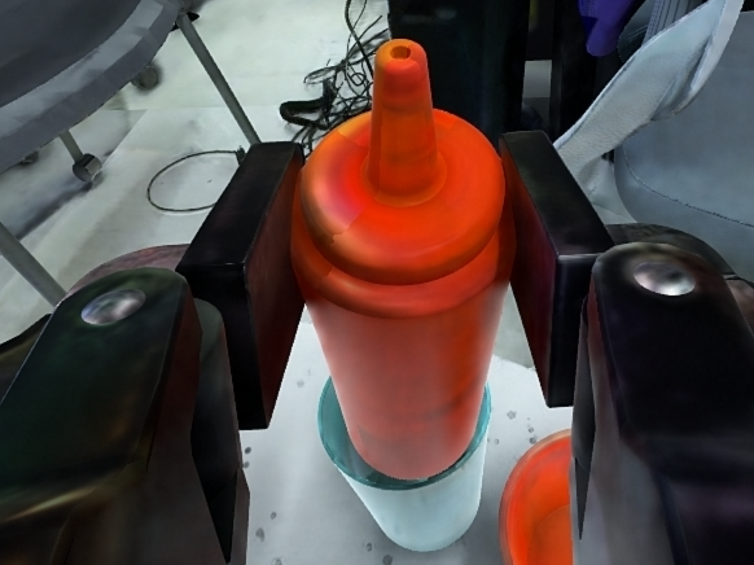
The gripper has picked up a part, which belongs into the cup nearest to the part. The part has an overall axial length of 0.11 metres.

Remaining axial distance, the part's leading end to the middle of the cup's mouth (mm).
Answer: 9.9 mm
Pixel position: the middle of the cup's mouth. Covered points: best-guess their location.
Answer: [404, 401]
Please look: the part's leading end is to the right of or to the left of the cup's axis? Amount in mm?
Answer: right, 1.7 mm
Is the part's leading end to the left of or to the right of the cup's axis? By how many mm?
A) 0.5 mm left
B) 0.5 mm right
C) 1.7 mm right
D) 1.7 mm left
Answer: C
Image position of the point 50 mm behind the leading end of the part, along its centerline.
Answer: [414, 335]
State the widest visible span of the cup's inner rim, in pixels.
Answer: 168 px
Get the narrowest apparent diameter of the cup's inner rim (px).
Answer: 148 px
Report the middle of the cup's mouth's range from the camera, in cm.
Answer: 17.1 cm
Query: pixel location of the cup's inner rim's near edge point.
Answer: [423, 484]
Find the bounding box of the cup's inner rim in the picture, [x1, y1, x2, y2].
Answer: [322, 332, 486, 485]
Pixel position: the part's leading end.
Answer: [412, 408]
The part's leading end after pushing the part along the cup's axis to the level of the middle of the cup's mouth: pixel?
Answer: [416, 426]
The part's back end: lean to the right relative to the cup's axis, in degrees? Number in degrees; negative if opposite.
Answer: 4
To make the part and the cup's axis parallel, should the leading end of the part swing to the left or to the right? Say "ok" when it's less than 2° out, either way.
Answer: right
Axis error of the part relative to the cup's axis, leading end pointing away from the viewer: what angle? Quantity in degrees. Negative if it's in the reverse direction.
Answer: 14
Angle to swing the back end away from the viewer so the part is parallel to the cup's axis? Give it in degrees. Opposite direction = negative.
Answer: 14
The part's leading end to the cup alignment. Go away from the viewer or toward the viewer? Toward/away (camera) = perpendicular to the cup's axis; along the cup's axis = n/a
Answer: away
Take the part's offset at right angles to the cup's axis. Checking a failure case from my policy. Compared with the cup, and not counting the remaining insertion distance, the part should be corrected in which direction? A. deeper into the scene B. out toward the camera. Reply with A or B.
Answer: A
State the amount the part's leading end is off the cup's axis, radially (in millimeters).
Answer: 8.3 mm
